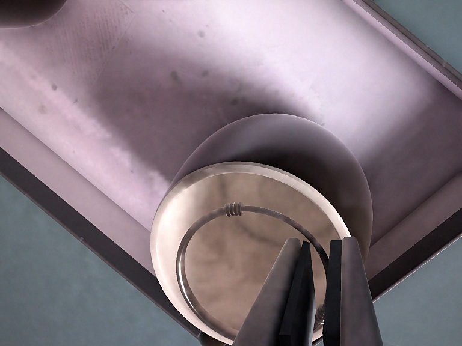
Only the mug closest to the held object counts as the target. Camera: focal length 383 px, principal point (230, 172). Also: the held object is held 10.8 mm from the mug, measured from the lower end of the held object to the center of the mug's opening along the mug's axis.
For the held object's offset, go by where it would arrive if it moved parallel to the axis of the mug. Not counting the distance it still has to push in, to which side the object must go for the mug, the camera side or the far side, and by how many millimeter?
To the far side, 6.1 mm.
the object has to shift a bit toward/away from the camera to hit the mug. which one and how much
away, 6.1 mm
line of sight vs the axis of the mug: 35°
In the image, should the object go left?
Yes
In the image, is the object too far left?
No
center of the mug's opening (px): (245, 264)
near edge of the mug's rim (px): (281, 181)
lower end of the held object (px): (254, 273)
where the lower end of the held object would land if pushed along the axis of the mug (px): (262, 255)
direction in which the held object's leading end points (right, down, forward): [0.27, -0.33, 0.91]
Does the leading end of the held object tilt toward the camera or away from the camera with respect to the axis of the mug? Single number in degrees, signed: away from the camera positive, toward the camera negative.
-1
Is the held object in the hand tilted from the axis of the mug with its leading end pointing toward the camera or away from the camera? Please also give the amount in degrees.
toward, 1°
